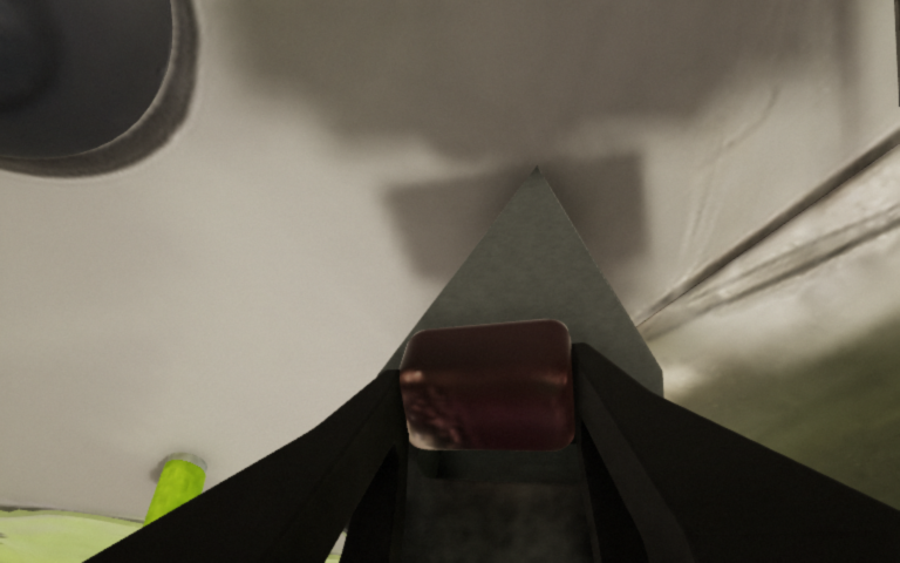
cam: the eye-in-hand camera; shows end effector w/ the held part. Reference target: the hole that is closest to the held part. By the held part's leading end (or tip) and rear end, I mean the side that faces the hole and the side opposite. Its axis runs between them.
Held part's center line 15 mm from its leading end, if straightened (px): (477, 383)
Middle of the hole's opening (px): (502, 445)

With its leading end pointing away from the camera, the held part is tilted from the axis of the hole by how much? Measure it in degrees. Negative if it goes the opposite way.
-9

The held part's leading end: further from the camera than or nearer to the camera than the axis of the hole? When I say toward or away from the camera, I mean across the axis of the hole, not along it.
Further

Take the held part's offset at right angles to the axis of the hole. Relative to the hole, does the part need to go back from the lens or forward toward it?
Forward toward the lens, 2.1 mm.

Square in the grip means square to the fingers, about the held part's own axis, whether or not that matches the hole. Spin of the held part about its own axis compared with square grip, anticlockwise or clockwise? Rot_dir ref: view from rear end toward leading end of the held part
Clockwise
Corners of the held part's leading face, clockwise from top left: (426, 402), (575, 398), (571, 456), (410, 456)
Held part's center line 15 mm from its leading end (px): (477, 372)
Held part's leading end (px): (493, 427)
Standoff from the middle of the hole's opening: 3.8 mm
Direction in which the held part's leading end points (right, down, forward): [0.23, 0.78, 0.58]

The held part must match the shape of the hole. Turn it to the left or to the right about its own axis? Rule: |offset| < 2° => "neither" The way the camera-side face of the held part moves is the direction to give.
neither
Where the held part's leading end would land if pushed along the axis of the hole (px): (497, 437)
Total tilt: 9°
